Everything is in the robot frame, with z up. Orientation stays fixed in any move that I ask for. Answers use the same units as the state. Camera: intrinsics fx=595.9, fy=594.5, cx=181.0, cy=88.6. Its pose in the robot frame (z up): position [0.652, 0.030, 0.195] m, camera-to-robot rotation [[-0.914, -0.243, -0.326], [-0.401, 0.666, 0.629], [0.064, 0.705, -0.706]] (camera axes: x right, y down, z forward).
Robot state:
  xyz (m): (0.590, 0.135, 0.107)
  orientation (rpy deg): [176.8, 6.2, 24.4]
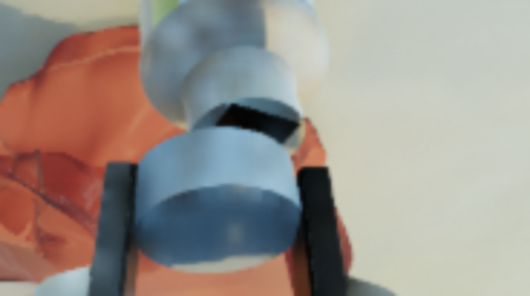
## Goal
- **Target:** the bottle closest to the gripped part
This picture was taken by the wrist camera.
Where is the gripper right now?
(0.590, 0.135, 0.107)
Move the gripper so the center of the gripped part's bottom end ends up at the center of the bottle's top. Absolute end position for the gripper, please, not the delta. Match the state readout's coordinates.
(0.580, 0.131, 0.094)
